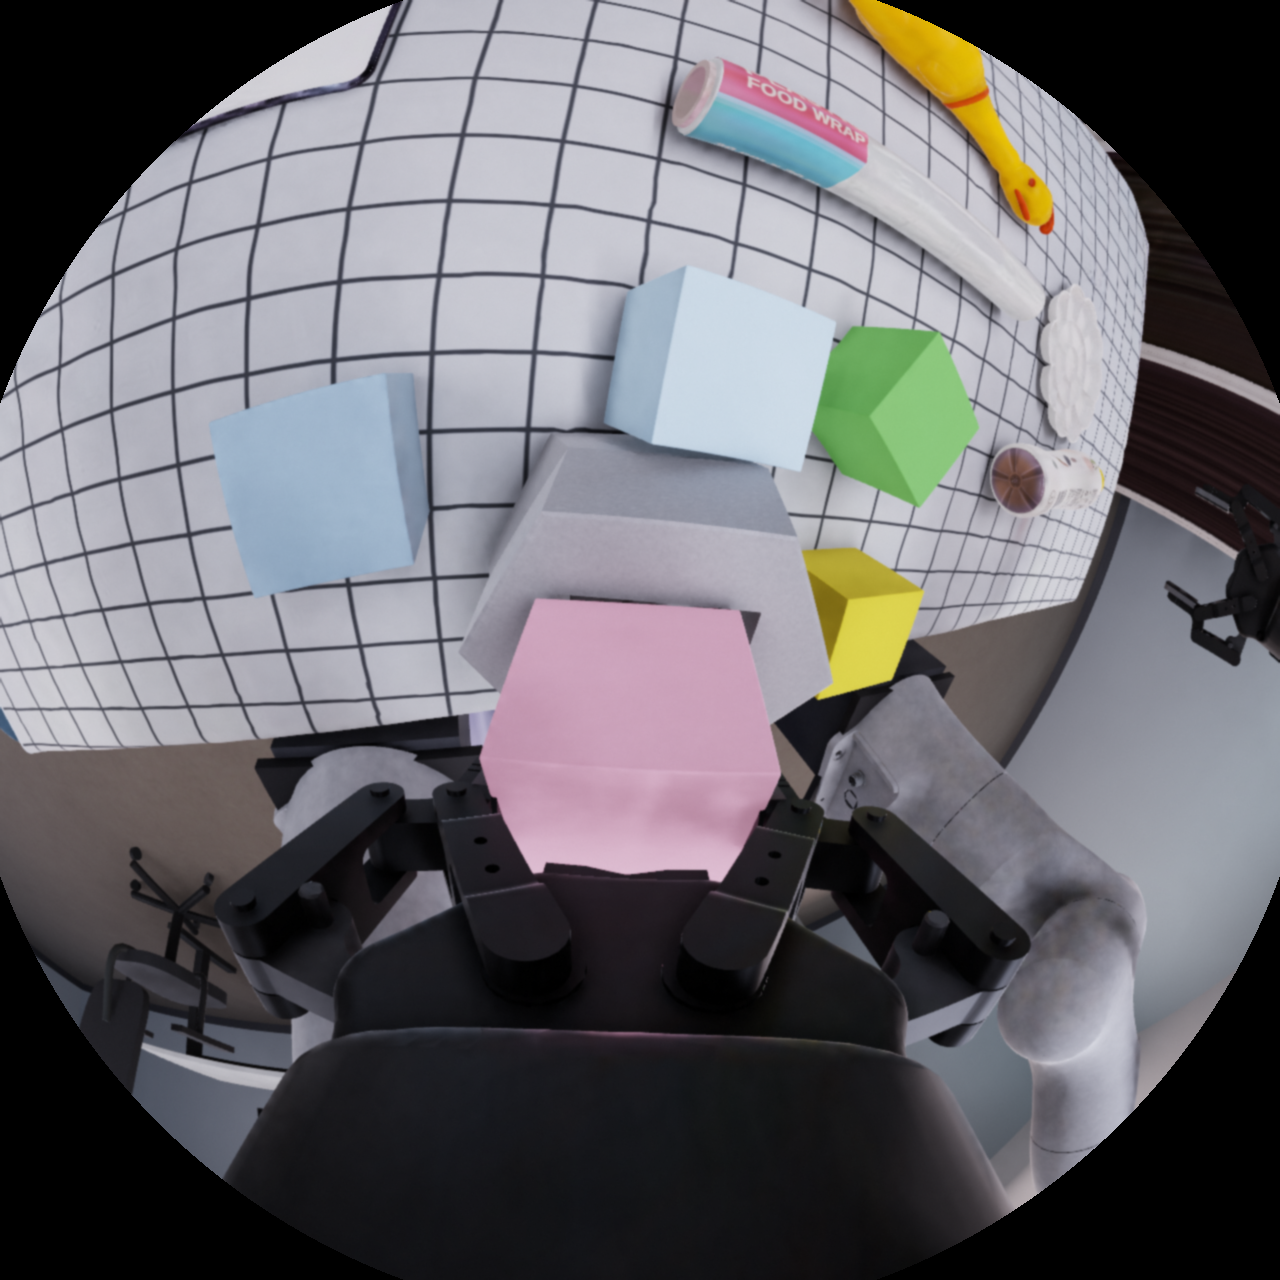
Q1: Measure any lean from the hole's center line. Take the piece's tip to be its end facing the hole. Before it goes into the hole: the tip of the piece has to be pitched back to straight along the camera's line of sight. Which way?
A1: Toward the lens
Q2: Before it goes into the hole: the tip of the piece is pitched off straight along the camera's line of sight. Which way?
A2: Away from the lens
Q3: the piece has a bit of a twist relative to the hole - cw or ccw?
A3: ccw
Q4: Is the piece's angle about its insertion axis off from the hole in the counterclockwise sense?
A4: Yes.
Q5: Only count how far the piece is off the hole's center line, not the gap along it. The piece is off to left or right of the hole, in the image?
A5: Left
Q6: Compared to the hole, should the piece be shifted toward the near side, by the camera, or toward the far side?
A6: Toward the far side, 5.2 mm.
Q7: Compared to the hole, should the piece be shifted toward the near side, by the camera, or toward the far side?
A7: Toward the far side, 5.2 mm.
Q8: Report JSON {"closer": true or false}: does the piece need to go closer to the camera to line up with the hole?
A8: {"closer": false}
